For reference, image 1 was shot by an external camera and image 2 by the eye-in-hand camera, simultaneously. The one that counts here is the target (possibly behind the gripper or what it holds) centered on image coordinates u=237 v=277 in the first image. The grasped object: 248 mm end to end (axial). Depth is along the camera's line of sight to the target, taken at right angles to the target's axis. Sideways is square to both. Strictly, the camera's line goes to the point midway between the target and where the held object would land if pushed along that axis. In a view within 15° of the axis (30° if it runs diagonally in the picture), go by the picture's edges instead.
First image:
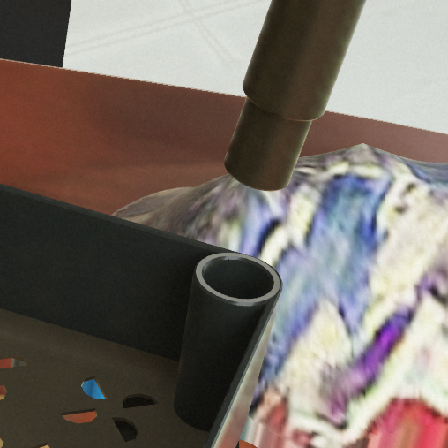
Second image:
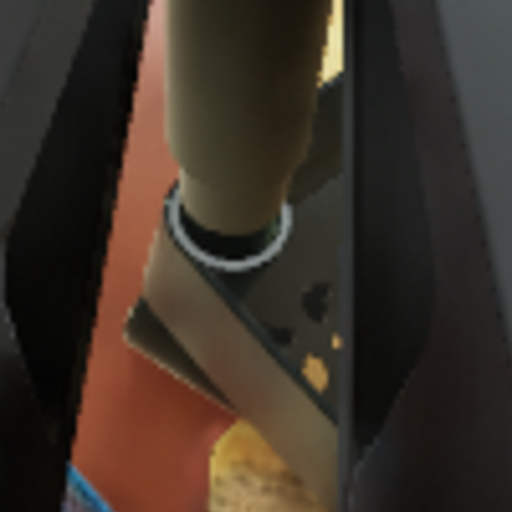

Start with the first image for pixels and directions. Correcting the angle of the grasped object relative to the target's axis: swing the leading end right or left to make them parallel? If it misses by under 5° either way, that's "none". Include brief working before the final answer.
Leading end at [255, 173]
30 mm back along its center line: [304, 40]
If it were straight, that would be at [283, 39]
The difference has a component of 20.2 px right
At about 5.29 px/mm, that's 20.2 / 5.29 = 3.8 mm
Its top leans asin(3.8 / 30) = 7° that way, so its leading end points left
Answer: right

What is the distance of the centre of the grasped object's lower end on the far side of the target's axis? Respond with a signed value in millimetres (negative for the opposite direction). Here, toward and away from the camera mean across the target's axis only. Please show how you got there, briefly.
The first image: leading end at [255, 173], target at [237, 277]
The second image: leading end at [233, 189], target at [230, 215]
Let g be the gap along the axis, d the offset away from the first image's camera, and s the offset to the right in the first image
s ≈ -0.7 mm
In the first image it looks 20.7 mm out along the axis: 0.83 g + 0.56 d = 20.7
In the second image it looks 3.2 mm out along the axis: 0.39 g - 0.87 d + 0.3 s = 3.2
Solving: g = 21.2 mm, d = 5.6 mm
Answer: 5.6

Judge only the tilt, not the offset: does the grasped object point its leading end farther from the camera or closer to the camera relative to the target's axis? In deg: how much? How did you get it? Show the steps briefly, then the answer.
If it were straight, the grasped object would be seen about 59° from end-on
It's seen about 63° from end-on
Its top leans 63 - 59 = 4° farther from the camera, so its leading end points closer to the camera
Answer: 4° closer
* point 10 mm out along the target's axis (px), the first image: [246, 236]
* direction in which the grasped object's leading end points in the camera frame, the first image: [-0.29, 0.81, 0.50]
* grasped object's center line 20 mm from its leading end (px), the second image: [239, 121]
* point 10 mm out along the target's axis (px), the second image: [242, 190]
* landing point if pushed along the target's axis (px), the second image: [206, 242]
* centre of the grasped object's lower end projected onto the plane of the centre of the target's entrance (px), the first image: [237, 261]

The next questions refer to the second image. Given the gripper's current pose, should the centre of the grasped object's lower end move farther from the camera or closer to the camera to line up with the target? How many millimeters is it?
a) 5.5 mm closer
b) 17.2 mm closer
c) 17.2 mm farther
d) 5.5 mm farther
d
